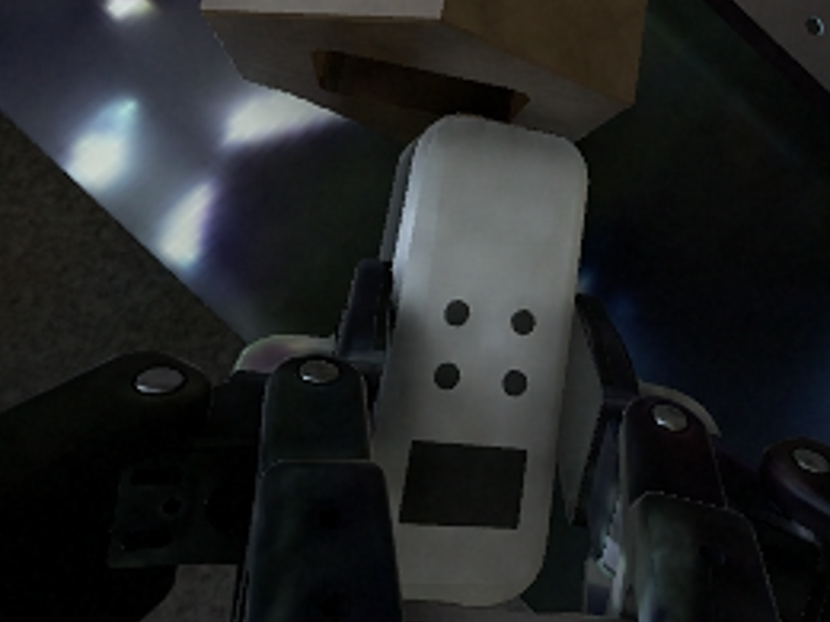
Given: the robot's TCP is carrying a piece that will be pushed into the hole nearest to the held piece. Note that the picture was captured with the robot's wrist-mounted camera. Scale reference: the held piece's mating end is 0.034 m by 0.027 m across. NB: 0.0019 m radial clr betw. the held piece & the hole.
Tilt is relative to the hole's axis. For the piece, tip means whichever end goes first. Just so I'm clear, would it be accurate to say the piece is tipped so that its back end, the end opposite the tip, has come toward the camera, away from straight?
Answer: Yes

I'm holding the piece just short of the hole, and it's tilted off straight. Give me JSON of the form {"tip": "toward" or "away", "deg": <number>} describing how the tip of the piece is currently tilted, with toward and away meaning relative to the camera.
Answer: {"tip": "away", "deg": 2}

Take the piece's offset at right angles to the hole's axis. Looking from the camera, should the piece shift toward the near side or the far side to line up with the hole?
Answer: Near side

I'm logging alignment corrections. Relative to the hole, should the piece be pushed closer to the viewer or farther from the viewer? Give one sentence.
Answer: It should be pushed closer to the viewer.

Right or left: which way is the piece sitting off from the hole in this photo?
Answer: right

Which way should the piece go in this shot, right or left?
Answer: It should go left.
